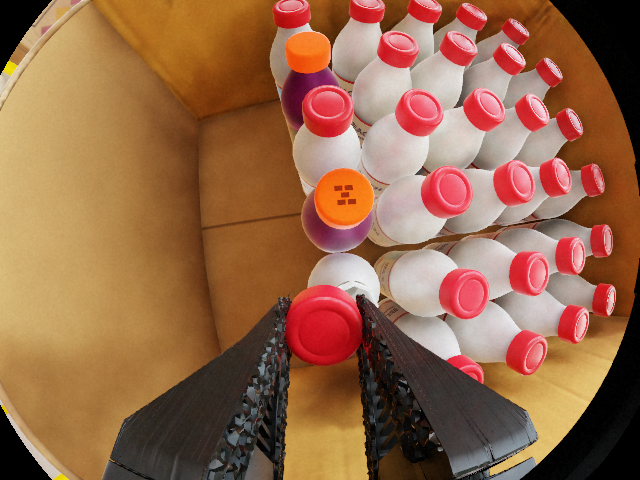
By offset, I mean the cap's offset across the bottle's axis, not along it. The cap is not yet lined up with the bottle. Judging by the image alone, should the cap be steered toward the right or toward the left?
Toward the right

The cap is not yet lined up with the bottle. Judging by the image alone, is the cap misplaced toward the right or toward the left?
Toward the left

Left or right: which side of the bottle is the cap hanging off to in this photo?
left

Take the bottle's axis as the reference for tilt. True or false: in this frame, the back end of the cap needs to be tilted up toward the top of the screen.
True

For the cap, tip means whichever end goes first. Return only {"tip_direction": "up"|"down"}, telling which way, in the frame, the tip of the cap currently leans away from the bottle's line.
{"tip_direction": "up"}

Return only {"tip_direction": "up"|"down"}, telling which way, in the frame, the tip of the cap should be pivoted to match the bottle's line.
{"tip_direction": "down"}
